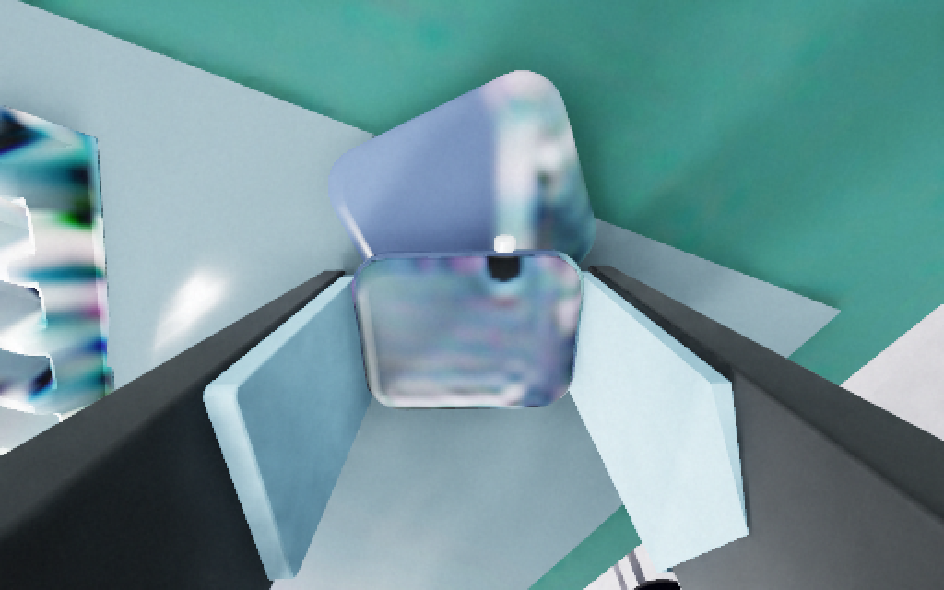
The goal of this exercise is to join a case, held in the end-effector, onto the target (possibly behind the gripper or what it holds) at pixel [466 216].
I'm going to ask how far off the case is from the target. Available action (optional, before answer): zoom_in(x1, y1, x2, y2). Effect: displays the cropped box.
zoom_in(120, 10, 700, 590)
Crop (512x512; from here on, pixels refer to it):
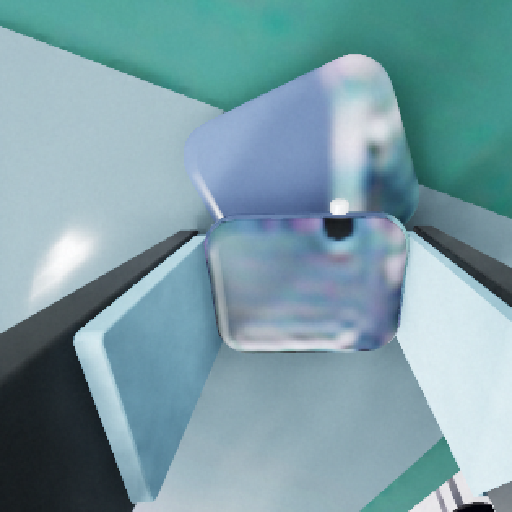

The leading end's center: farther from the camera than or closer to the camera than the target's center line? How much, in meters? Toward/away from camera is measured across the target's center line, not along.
0.022 m farther
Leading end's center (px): (307, 276)
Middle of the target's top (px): (305, 182)
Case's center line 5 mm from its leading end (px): (307, 286)
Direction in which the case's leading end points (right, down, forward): [-0.01, -0.36, 0.93]
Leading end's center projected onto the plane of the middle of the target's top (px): (307, 272)
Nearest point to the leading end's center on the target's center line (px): (305, 184)
